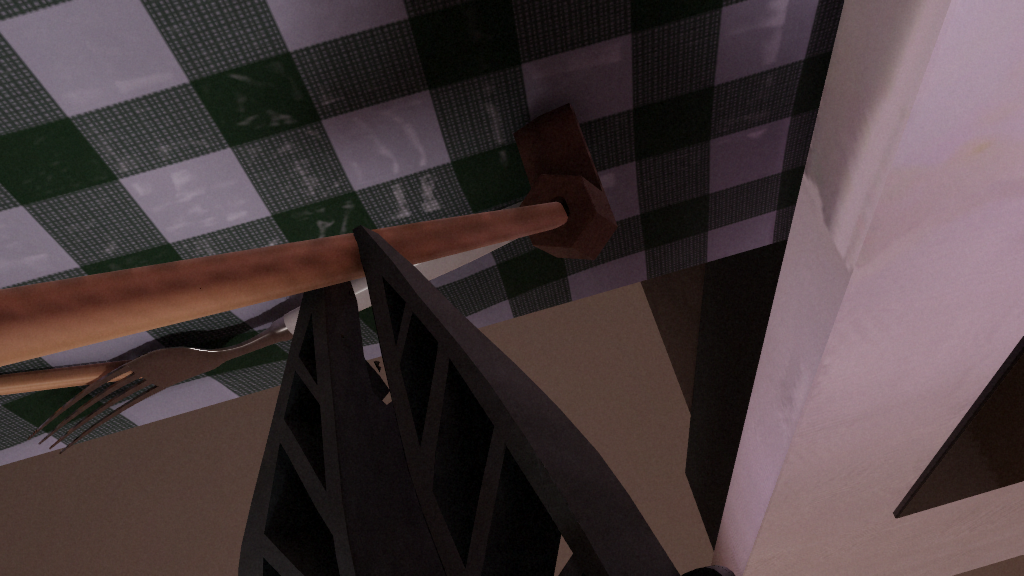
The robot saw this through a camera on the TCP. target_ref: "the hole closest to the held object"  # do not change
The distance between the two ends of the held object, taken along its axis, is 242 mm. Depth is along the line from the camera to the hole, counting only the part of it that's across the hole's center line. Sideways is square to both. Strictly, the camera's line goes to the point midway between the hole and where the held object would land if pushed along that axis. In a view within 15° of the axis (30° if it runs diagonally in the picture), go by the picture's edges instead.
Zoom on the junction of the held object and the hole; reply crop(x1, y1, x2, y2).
crop(490, 140, 630, 280)
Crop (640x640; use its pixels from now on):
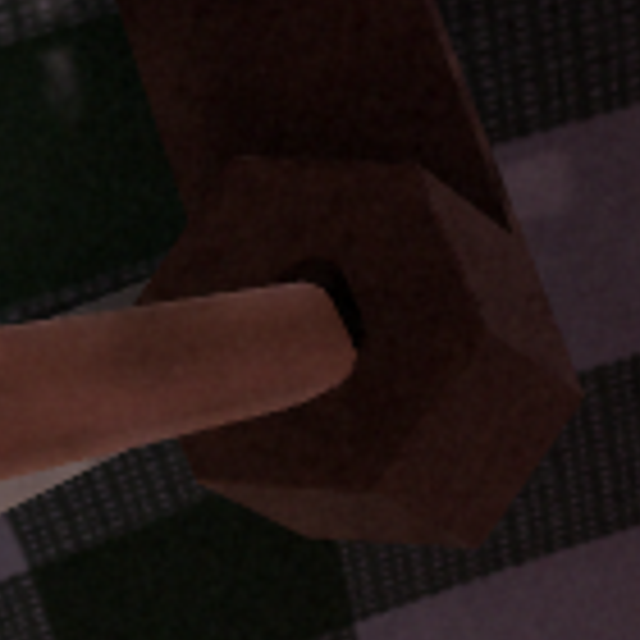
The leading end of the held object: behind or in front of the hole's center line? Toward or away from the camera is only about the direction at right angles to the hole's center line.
in front
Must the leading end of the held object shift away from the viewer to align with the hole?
yes
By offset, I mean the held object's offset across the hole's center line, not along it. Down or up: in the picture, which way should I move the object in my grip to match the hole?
up
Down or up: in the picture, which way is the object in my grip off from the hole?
down
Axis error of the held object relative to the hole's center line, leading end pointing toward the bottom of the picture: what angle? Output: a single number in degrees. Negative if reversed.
-9.2
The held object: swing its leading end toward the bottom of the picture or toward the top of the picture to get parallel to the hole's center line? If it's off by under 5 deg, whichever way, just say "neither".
down
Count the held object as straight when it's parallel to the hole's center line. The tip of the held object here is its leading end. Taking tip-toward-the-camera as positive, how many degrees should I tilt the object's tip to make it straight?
12.7 degrees
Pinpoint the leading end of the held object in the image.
(298, 344)
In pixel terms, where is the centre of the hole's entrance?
(302, 321)
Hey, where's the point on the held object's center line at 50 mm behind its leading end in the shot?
(36, 398)
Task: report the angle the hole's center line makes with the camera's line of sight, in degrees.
23.0 deg
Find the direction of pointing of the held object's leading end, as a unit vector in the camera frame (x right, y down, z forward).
[0.28, -0.12, 0.95]
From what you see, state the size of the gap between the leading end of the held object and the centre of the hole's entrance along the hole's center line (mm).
11.2 mm
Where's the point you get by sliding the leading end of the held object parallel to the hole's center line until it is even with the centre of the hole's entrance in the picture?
(364, 383)
